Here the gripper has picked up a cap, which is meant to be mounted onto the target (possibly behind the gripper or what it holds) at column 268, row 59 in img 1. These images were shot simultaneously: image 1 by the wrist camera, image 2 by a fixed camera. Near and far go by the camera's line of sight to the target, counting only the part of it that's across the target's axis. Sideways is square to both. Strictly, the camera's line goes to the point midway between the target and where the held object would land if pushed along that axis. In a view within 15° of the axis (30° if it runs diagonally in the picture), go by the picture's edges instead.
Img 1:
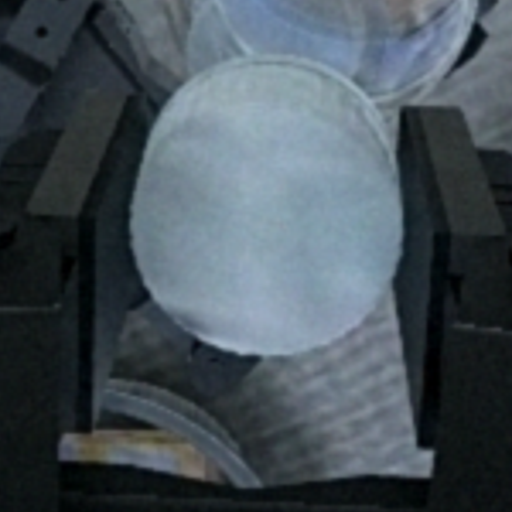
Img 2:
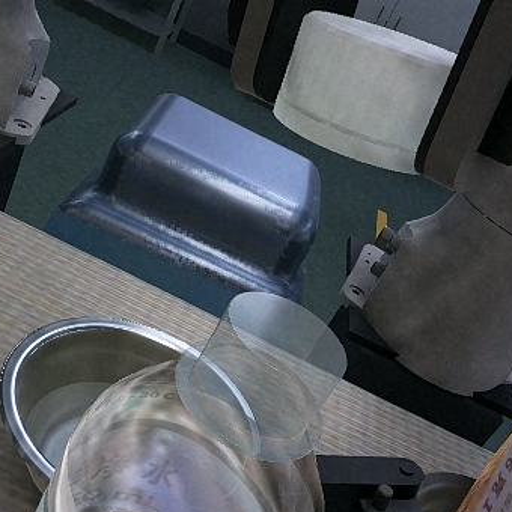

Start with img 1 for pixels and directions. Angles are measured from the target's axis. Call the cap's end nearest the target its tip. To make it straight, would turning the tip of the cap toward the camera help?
Yes
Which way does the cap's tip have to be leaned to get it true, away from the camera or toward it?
Toward
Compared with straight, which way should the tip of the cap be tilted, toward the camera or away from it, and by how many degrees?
Toward the camera, 6.5°
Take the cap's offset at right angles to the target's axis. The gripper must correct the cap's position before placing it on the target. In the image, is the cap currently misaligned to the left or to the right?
To the right
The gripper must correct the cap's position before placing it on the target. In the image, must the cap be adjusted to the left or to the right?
To the left
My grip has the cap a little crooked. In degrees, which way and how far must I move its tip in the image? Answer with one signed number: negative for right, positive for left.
-6.6°
